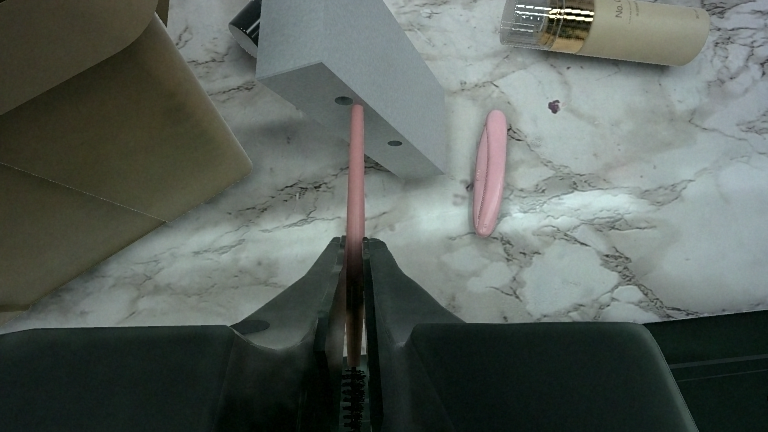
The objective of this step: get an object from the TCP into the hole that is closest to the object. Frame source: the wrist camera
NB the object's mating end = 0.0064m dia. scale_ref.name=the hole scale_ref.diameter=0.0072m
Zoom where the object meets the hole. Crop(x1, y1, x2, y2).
crop(330, 60, 440, 170)
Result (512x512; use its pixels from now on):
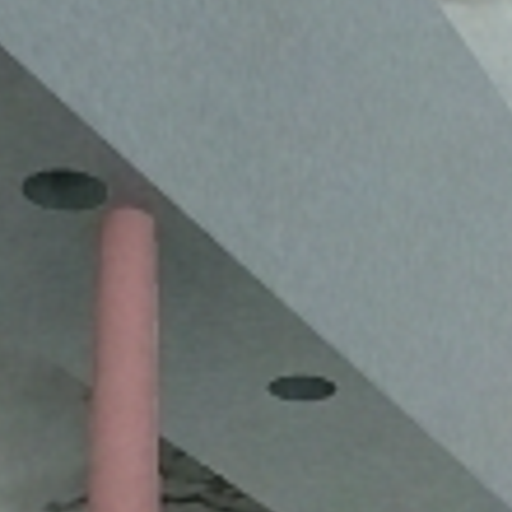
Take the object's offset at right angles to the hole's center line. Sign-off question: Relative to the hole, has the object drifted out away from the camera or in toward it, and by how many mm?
Out away from the camera, 1.8 mm
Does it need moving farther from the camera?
No.
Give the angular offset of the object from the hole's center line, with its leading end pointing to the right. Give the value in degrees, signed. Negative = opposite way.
-0.8
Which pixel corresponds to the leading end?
(126, 216)
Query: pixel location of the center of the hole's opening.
(65, 190)
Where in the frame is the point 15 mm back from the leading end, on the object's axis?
(124, 385)
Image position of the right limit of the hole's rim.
(109, 193)
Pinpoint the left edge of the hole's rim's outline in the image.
(20, 188)
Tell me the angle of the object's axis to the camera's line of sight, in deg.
62.6°
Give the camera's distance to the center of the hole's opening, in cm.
16.8 cm
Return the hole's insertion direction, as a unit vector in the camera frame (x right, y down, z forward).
[0.01, -0.98, 0.21]
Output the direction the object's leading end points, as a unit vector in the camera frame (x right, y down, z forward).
[0.00, -0.97, 0.22]
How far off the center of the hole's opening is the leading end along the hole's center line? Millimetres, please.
1.1 mm
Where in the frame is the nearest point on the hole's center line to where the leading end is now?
(64, 202)
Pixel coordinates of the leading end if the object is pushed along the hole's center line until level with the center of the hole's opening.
(127, 204)
